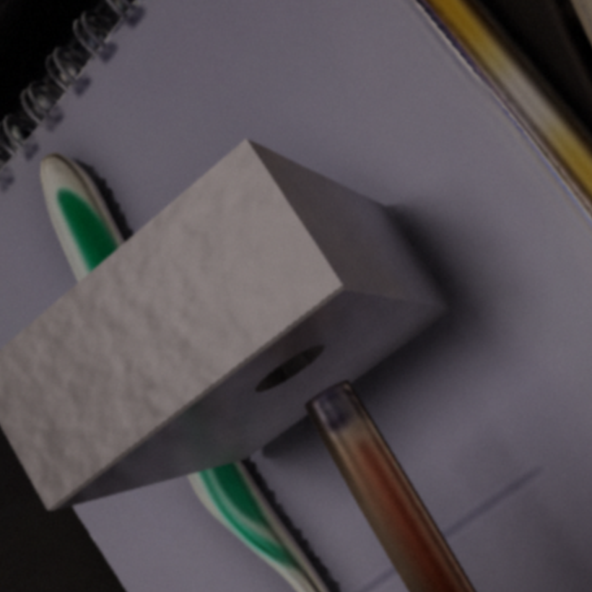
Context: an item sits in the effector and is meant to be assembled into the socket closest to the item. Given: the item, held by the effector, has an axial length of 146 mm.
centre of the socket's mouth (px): (290, 369)
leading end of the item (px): (326, 393)
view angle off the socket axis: 78.0 deg
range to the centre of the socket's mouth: 15.8 cm
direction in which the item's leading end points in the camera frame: [-0.51, -0.84, 0.20]
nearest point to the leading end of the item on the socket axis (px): (310, 400)
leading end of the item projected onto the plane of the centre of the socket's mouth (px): (306, 362)
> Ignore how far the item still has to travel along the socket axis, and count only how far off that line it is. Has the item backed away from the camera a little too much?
Yes
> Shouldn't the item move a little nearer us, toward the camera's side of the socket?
Yes
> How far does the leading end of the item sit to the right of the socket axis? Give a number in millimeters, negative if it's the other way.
3
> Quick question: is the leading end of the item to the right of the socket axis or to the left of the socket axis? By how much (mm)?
right, 3 mm
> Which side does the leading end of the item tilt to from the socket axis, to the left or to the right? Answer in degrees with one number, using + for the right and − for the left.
1.9
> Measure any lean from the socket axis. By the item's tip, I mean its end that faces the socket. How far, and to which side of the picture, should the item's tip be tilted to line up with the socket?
1.9° to the left
